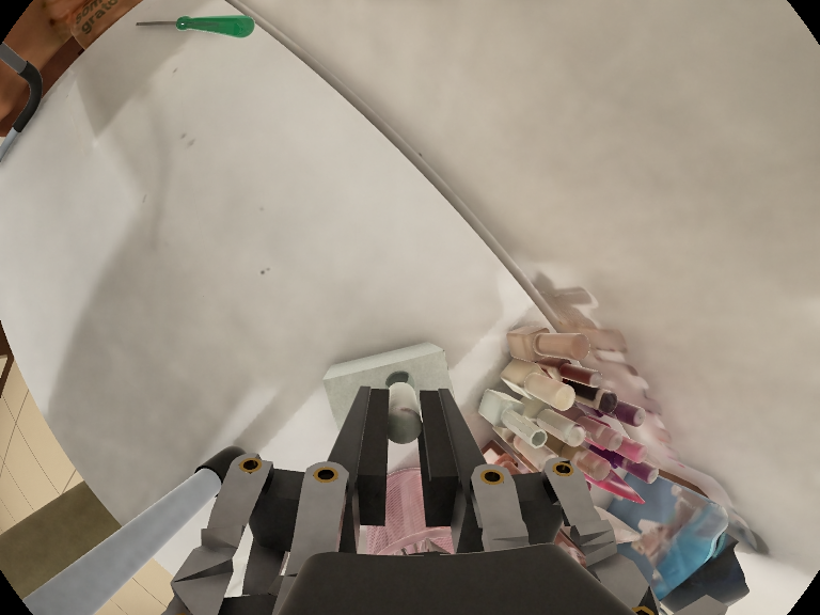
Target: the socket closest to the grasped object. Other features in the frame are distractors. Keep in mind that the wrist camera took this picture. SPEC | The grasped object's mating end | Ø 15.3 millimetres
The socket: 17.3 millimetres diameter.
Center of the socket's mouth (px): (400, 385)
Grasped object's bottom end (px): (400, 395)
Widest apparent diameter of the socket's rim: 30 px
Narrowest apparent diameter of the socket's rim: 28 px
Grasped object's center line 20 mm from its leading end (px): (402, 406)
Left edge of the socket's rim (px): (385, 385)
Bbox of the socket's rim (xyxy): [385, 371, 414, 399]
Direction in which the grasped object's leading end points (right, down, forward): [-0.06, 0.02, 1.00]
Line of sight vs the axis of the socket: 14°

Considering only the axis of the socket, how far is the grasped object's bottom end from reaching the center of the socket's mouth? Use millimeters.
Can't tell exactly from nearly end-on: probably 7 to 28 mm. A look from the side would help.
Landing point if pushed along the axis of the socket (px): (396, 385)
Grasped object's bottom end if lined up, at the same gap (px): (405, 395)

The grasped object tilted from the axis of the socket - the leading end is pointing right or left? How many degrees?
4° right

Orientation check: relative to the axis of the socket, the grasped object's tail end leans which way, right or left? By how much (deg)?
4° left

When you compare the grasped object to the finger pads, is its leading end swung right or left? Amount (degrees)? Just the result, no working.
1° left

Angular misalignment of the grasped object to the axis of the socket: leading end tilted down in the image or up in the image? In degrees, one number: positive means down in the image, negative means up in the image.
0

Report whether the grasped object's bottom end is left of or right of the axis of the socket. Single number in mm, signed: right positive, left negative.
-2.1
